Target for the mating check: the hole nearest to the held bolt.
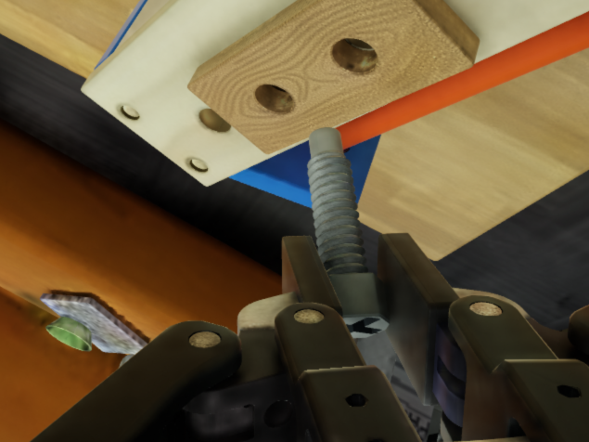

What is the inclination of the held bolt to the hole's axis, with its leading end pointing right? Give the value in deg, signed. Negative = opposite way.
-25
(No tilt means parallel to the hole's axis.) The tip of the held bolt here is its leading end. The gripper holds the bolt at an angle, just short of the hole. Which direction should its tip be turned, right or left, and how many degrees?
Right, 25 degrees
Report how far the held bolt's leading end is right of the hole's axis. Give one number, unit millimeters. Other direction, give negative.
+0.3
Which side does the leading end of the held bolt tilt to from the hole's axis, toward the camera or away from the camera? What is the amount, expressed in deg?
2° toward
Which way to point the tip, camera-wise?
Away from the camera.
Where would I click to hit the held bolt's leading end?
[324, 135]
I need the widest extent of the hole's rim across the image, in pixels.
47
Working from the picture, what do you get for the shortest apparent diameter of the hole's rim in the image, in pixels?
33
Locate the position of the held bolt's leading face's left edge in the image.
[308, 134]
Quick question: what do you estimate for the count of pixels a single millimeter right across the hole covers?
3.5
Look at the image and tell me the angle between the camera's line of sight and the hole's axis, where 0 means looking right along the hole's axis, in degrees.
46
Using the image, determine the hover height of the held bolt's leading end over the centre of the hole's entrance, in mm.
29.6
